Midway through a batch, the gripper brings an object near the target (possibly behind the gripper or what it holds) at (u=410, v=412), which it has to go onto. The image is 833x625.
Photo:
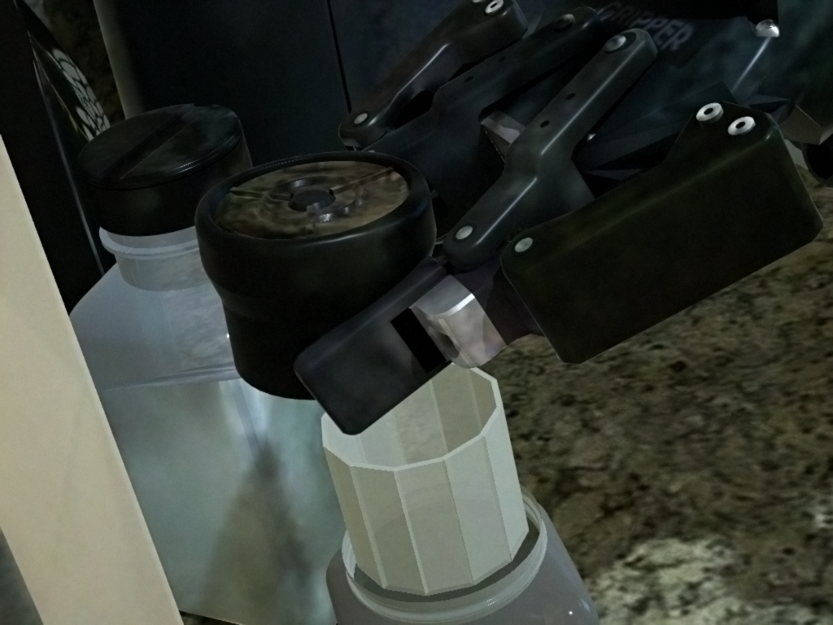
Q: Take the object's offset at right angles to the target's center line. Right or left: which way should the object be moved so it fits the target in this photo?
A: right
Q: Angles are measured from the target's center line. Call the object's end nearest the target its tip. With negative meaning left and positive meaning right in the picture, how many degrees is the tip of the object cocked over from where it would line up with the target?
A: -5°
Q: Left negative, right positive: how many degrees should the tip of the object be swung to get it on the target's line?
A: 5°
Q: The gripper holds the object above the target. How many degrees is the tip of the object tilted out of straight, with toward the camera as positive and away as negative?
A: +2°
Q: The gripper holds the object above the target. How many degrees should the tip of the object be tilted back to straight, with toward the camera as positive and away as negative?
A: -2°
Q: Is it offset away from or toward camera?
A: Away
